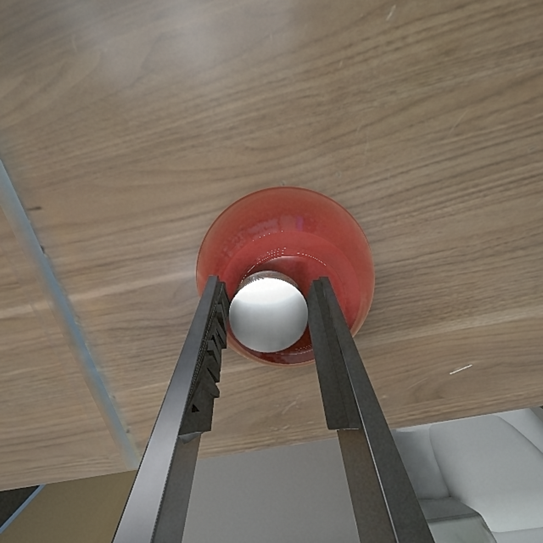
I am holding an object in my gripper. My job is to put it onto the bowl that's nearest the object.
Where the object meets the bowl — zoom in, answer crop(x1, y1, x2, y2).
crop(130, 150, 380, 400)
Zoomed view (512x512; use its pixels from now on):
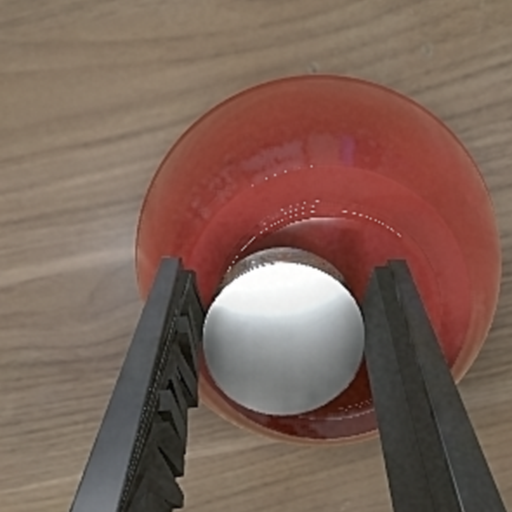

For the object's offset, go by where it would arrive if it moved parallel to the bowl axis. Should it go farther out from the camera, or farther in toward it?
Farther out from the camera, 4.6 mm.

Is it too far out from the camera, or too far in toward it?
Too far in toward the camera, 4.6 mm.

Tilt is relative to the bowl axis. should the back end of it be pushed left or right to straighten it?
left

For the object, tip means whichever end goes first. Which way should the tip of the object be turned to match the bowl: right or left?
Right
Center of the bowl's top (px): (325, 316)
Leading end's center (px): (283, 320)
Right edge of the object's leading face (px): (356, 313)
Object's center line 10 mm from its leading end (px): (284, 337)
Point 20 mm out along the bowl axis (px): (332, 349)
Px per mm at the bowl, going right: 3.4
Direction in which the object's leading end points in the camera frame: [-0.05, -0.20, 0.98]
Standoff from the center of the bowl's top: 11.4 mm
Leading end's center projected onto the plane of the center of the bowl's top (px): (284, 304)
